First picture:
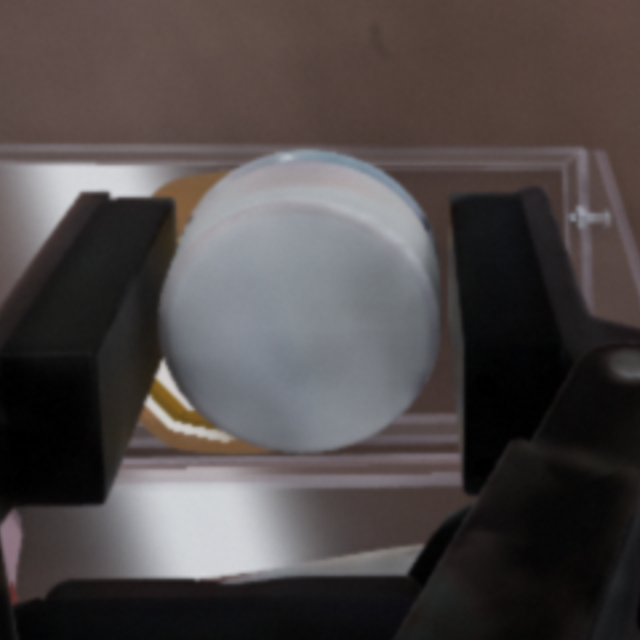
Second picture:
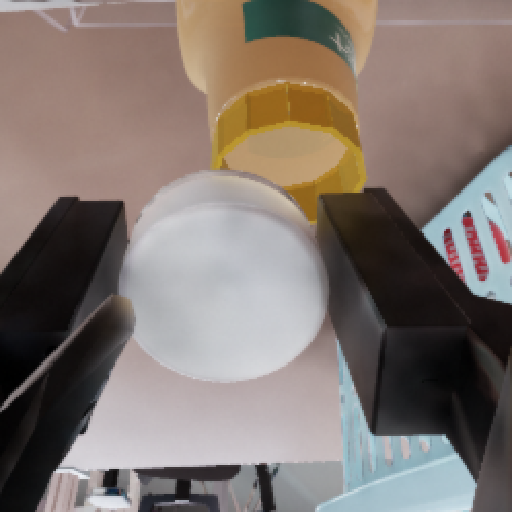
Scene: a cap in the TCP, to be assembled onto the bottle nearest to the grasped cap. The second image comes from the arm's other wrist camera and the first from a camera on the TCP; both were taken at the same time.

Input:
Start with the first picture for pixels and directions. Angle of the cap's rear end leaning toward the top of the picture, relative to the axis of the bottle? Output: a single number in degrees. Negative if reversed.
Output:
-26
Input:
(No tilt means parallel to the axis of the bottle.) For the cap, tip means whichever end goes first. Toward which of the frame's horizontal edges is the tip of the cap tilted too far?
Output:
Toward the top edge
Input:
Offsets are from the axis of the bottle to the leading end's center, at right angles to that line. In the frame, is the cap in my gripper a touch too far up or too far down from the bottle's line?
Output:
up
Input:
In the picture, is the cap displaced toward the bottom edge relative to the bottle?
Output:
No
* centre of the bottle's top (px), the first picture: [224, 330]
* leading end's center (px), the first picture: [309, 271]
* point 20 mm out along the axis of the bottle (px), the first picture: [209, 341]
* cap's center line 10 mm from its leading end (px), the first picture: [303, 306]
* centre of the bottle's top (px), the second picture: [286, 181]
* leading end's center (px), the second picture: [221, 255]
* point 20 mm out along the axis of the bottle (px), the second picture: [293, 258]
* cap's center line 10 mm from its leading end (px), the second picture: [222, 280]
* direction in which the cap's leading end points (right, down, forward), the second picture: [0.03, -0.35, 0.94]
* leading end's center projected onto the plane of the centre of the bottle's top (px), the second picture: [223, 207]
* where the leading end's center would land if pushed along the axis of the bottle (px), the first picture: [312, 269]
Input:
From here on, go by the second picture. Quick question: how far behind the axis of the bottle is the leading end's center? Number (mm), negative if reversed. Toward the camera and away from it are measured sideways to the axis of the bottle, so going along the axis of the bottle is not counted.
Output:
8.5
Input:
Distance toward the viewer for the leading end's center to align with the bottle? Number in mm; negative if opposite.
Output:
8.5
